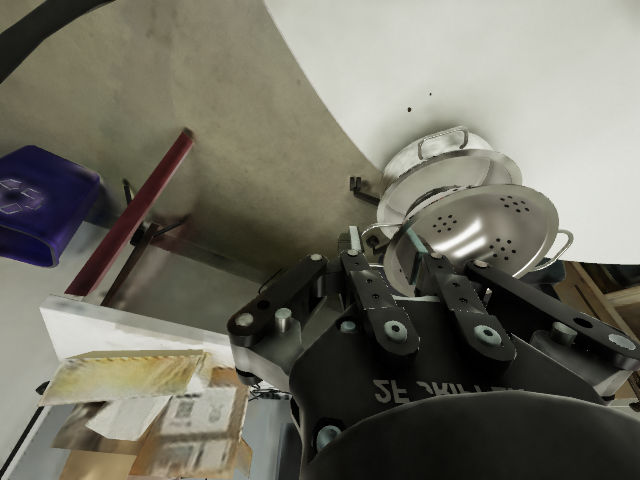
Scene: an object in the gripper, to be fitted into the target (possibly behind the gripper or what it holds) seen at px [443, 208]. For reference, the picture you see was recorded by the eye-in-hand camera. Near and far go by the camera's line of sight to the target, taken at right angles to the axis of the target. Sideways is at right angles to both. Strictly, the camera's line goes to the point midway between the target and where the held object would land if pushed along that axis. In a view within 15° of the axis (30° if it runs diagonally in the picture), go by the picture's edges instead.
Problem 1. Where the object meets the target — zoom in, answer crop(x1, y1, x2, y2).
crop(350, 70, 630, 350)
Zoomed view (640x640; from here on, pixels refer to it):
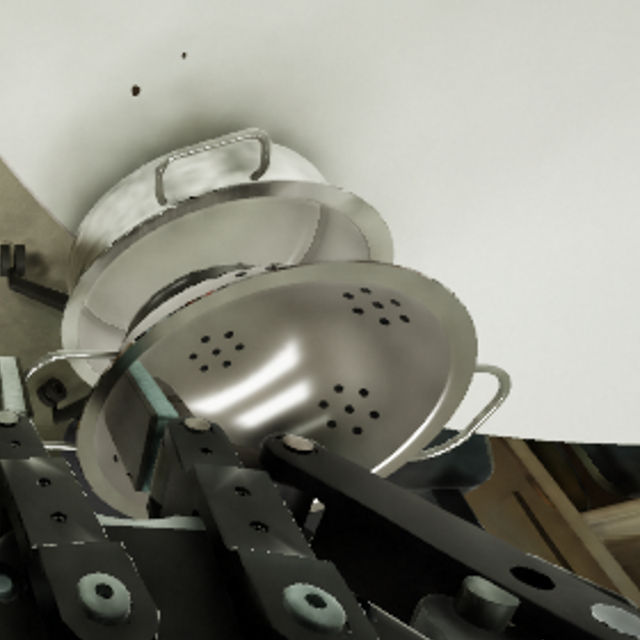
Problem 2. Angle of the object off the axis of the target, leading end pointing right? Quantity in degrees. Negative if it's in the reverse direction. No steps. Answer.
-7
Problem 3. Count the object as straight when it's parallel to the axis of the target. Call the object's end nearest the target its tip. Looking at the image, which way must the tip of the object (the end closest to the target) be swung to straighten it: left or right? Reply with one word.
right
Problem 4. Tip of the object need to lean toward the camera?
Yes
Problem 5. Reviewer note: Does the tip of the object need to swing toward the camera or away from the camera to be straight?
The tip needs to swing 8° toward the camera.
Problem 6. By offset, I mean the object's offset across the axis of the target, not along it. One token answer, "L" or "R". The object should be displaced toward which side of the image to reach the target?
R
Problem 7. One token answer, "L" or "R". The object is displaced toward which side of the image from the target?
L
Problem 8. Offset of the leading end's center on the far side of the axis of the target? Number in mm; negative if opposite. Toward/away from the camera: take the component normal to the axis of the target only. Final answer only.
1
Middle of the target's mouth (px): (214, 317)
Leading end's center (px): (208, 339)
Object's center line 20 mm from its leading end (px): (232, 377)
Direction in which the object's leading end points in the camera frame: [0.02, -0.65, 0.76]
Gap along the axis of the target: 8 mm
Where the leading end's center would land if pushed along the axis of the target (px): (202, 322)
